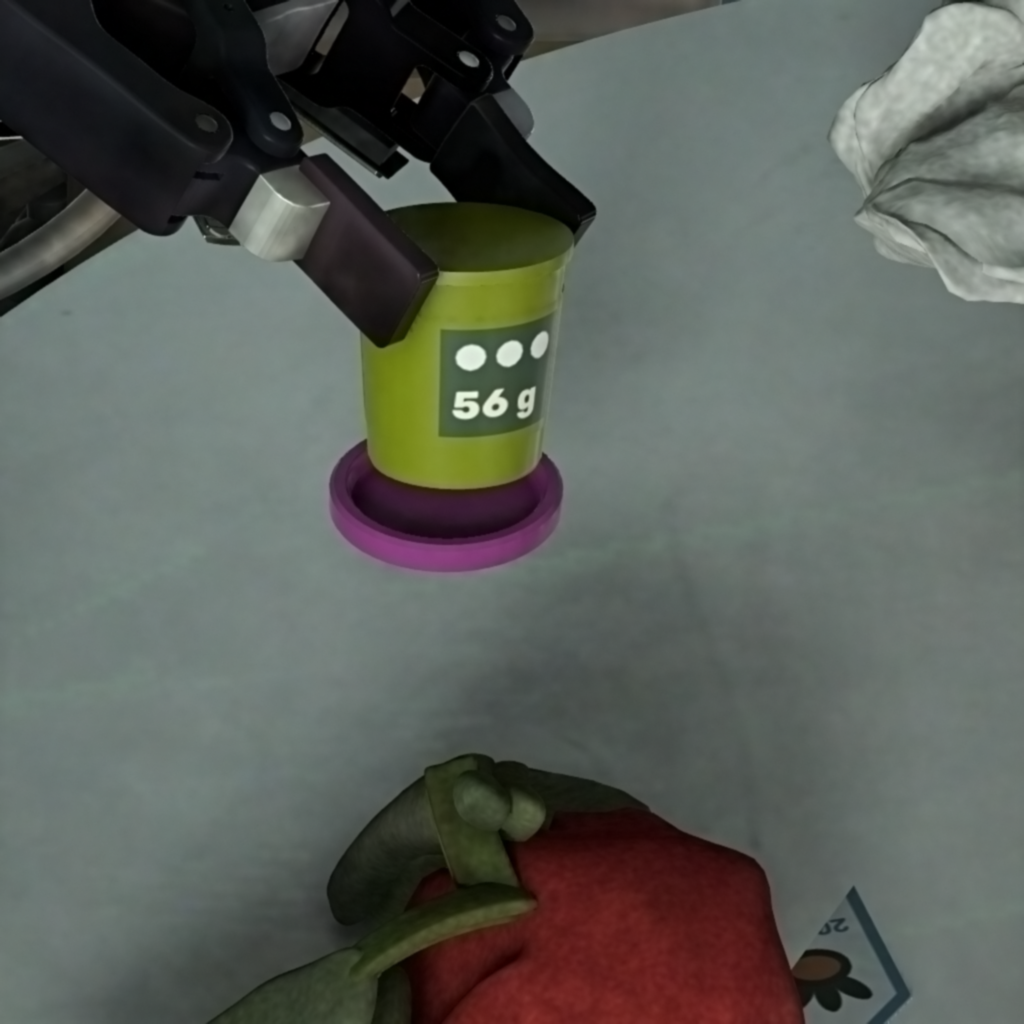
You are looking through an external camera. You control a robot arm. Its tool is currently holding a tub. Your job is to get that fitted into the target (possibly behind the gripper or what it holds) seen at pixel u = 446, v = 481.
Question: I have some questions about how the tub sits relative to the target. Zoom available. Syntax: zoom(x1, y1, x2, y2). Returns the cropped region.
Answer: zoom(180, 160, 660, 640)
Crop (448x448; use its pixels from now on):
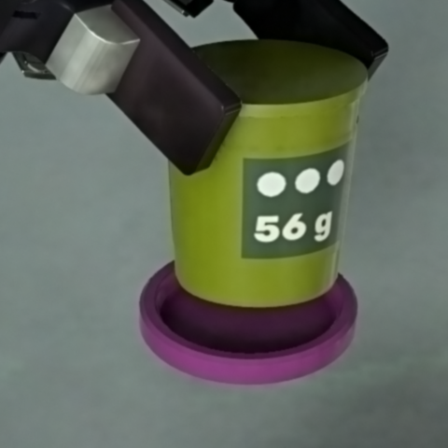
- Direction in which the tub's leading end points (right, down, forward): [-0.02, 0.93, 0.38]
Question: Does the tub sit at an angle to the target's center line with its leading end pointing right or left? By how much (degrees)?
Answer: 0°
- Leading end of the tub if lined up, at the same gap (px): (248, 275)
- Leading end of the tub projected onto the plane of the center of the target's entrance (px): (256, 303)
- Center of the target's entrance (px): (248, 300)
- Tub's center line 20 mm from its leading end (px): (257, 196)
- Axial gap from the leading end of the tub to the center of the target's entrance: 7 mm
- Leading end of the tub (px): (256, 278)
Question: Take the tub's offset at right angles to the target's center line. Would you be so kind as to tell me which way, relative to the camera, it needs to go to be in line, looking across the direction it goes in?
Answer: Away from the camera
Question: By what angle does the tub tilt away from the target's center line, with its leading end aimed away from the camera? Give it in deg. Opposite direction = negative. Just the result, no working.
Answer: -12
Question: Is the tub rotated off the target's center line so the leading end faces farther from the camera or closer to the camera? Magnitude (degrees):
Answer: 12° closer
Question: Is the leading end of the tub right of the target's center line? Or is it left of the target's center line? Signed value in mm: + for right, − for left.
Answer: 2
